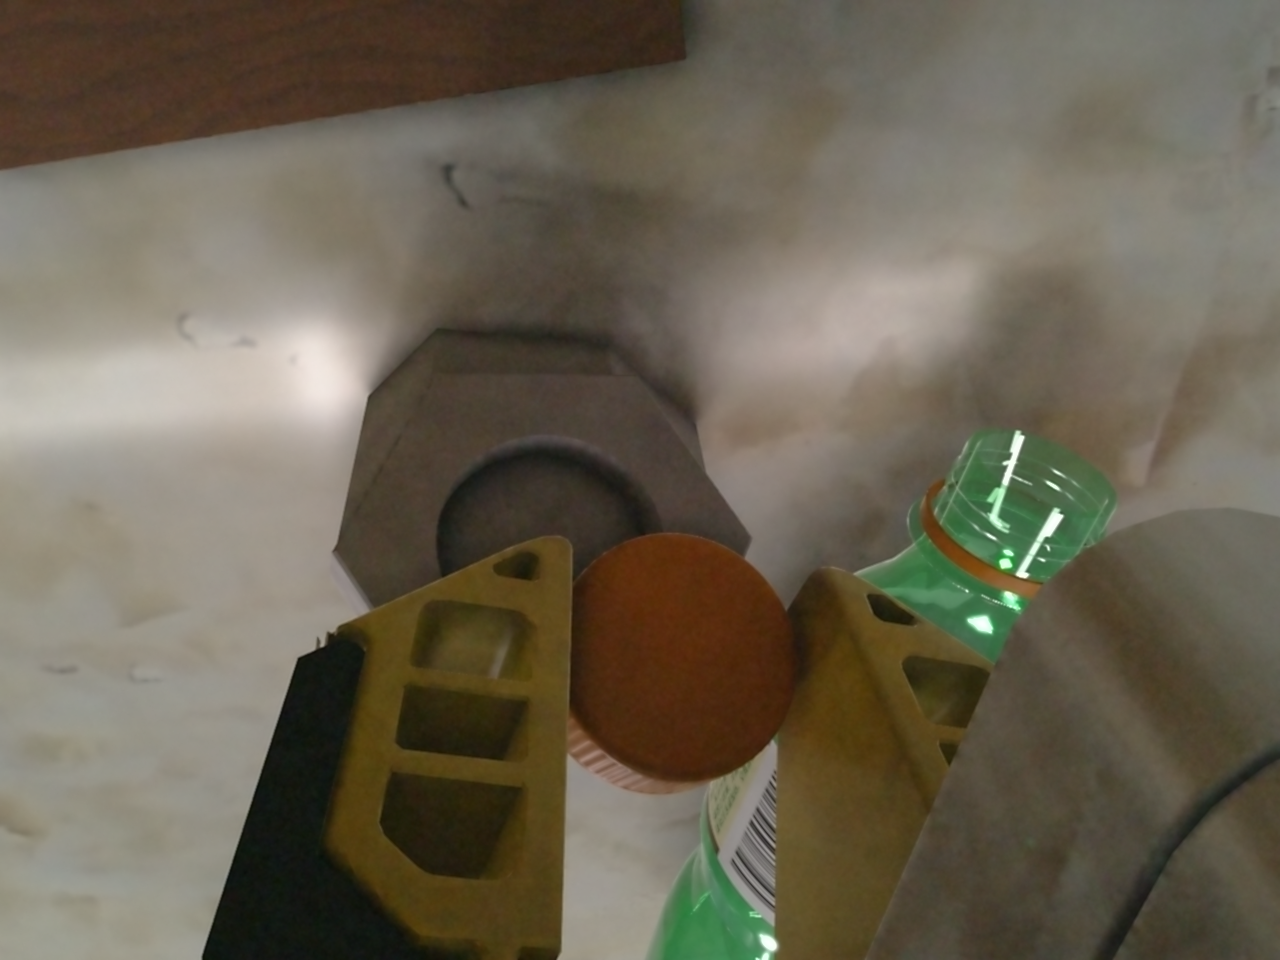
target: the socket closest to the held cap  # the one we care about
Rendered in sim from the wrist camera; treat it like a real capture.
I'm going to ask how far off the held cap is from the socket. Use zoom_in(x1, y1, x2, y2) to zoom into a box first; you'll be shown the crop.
zoom_in(250, 230, 980, 960)
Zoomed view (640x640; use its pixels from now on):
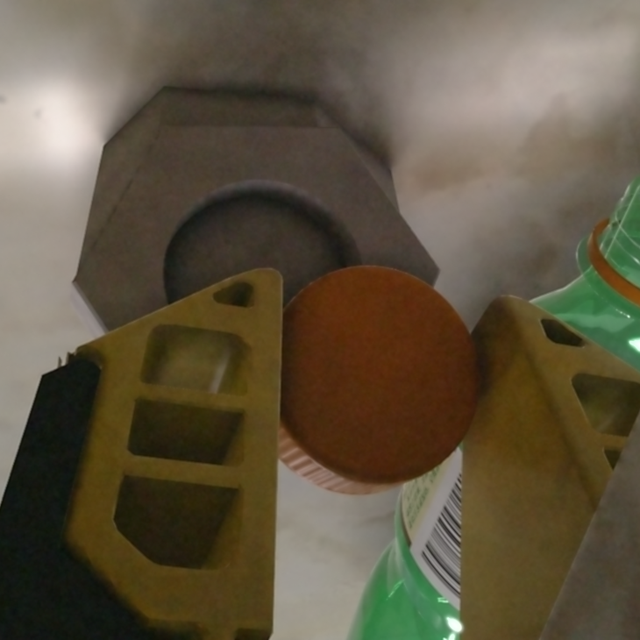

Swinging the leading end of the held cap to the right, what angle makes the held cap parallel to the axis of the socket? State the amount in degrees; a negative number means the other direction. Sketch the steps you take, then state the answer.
Leading end at [354, 386]
10 mm back along its center line: [373, 373]
If it were straight, that would be at [374, 373]
The difference has a component of 0.8 px to the left
At about 7.15 px/mm, that's 0.8 / 7.15 = 0.1 mm
Its tail end leans asin(0.1 / 10) = 1° that way, so its leading end points to the right
Final answer: -1

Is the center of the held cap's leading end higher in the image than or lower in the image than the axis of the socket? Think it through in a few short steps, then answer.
Leading end at [354, 386], socket at [266, 274]
Gap along the axis ≈ 9.5 mm
Pushed straight in, it lands at [337, 397]
Its miss has a component of 118.6 px toward the bottom of the picture
Scale that way ≈ 6.41 px/mm
Offset = 118.6 / 6.41 = 18.5 mm
Final answer: Lower
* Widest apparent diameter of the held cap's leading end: 213 px
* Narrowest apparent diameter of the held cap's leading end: 200 px
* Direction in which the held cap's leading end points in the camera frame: [-0.24, 0.33, 0.91]
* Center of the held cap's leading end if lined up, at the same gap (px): [278, 257]
